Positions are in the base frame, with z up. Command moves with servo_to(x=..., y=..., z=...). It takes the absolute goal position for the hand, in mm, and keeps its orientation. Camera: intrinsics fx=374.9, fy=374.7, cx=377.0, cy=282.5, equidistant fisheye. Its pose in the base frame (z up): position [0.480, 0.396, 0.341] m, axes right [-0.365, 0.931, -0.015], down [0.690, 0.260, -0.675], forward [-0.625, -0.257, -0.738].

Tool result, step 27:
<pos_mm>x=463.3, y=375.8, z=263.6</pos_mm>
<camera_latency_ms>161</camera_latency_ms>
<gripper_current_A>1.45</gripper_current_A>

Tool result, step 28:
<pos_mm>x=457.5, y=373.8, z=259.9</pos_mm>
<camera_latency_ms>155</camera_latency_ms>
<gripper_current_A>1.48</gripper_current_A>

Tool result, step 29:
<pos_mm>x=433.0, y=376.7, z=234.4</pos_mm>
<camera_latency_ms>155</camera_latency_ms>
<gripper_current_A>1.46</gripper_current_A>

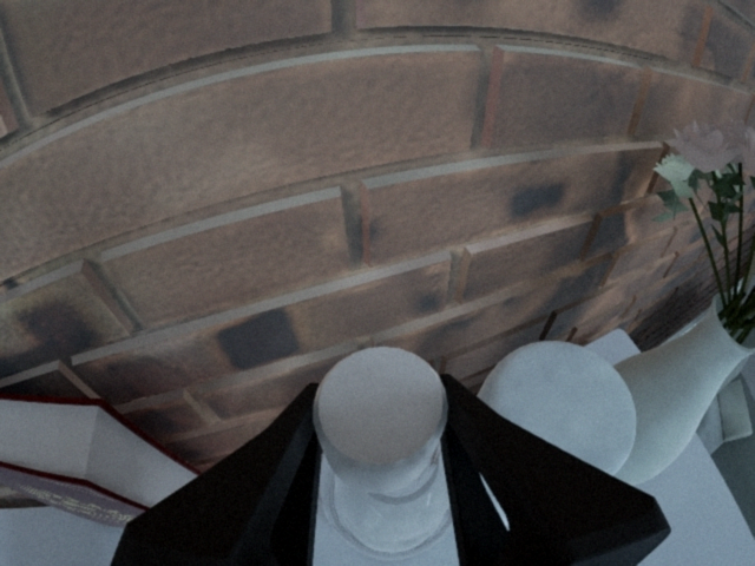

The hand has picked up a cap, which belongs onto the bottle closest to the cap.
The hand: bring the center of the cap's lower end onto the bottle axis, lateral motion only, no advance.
servo_to(x=426.3, y=381.9, z=234.4)
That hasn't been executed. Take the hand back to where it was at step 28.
servo_to(x=457.5, y=373.8, z=259.9)
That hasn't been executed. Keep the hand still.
servo_to(x=433.0, y=376.7, z=234.4)
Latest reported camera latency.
155 ms
